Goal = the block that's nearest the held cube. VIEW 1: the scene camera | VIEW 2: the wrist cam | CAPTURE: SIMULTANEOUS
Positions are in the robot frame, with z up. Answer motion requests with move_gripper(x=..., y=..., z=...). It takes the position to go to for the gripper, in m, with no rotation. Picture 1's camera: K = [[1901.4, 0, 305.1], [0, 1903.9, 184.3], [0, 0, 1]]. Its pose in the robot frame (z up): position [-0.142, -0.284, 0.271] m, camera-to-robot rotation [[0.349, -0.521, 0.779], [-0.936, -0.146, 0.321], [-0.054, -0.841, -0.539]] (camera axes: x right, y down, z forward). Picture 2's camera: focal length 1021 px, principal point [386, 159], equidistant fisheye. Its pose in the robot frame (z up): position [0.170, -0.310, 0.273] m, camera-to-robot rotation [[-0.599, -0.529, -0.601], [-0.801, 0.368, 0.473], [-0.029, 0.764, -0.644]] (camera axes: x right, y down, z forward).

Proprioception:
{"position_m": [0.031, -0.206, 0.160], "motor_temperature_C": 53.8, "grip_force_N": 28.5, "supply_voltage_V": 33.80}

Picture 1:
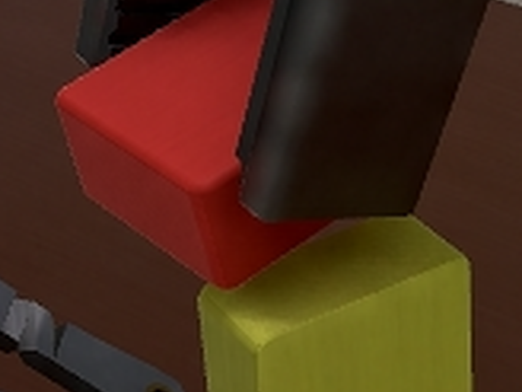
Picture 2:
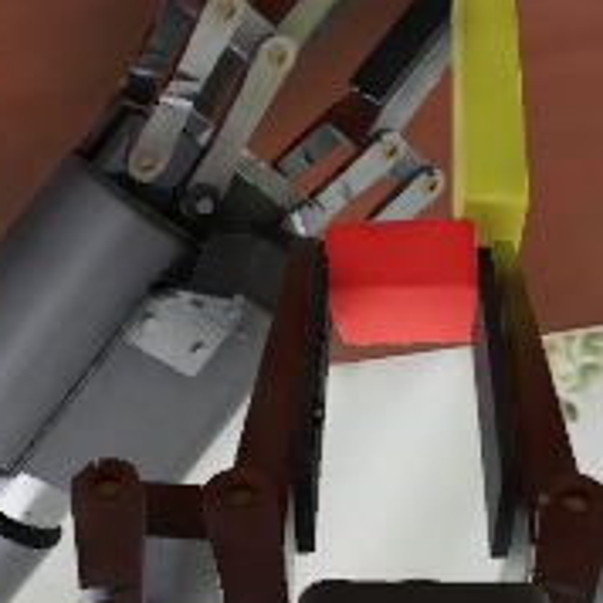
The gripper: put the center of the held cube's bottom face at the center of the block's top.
move_gripper(x=0.021, y=-0.220, z=0.157)
